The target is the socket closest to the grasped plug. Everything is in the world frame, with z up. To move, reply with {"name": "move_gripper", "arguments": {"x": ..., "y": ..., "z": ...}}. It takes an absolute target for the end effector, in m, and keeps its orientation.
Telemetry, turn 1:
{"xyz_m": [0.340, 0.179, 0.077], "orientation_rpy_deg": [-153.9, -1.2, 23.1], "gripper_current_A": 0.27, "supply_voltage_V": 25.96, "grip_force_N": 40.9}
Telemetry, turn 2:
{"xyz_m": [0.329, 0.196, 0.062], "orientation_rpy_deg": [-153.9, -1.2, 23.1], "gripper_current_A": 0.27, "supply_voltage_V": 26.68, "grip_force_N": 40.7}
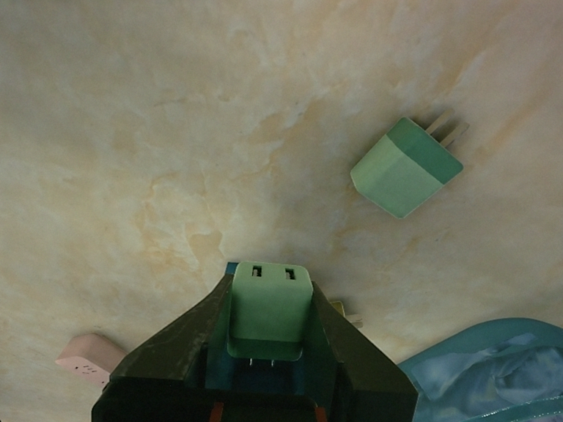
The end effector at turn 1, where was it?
[0.340, 0.179, 0.077]
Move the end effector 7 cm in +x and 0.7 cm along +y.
{"name": "move_gripper", "arguments": {"x": 0.399, "y": 0.203, "z": 0.062}}
